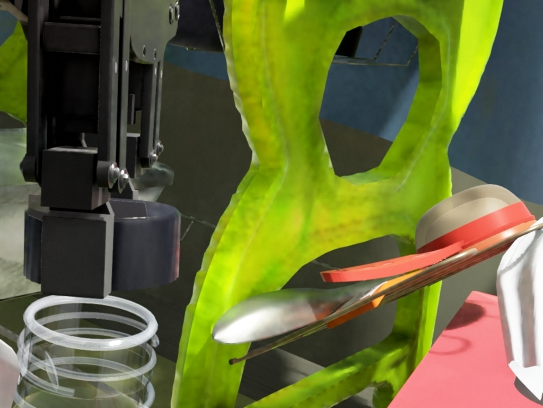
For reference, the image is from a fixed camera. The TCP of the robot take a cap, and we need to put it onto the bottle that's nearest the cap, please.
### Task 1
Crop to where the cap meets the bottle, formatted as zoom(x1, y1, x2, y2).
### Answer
zoom(0, 128, 280, 408)
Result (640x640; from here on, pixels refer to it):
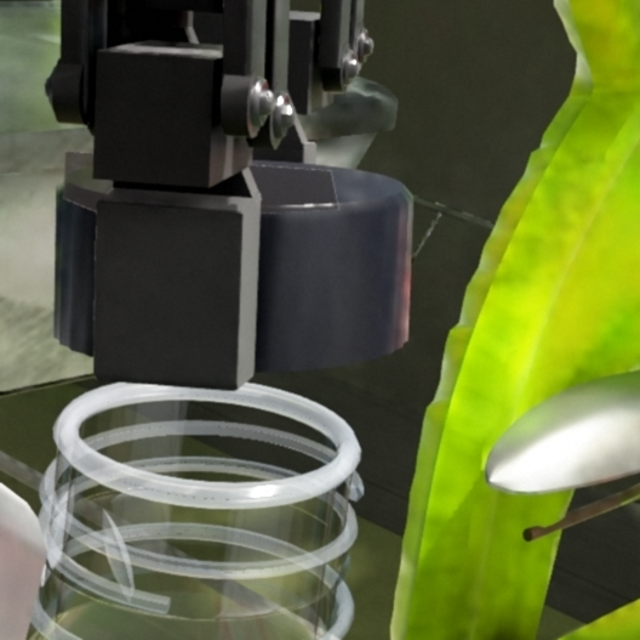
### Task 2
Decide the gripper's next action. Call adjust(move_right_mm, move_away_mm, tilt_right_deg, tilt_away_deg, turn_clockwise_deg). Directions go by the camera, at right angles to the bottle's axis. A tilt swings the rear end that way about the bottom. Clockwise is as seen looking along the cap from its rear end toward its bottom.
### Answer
adjust(-1.3, -11.2, 5, -6, 0)
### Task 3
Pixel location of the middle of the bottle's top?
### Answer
(211, 427)
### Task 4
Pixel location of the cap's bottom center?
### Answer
(233, 332)
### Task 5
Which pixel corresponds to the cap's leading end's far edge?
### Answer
(238, 298)
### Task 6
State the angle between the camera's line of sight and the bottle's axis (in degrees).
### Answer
69.0 degrees
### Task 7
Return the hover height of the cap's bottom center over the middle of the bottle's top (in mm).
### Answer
8 mm
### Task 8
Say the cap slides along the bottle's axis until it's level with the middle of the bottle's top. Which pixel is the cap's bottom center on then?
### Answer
(226, 393)
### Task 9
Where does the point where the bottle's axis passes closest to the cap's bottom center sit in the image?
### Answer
(218, 363)
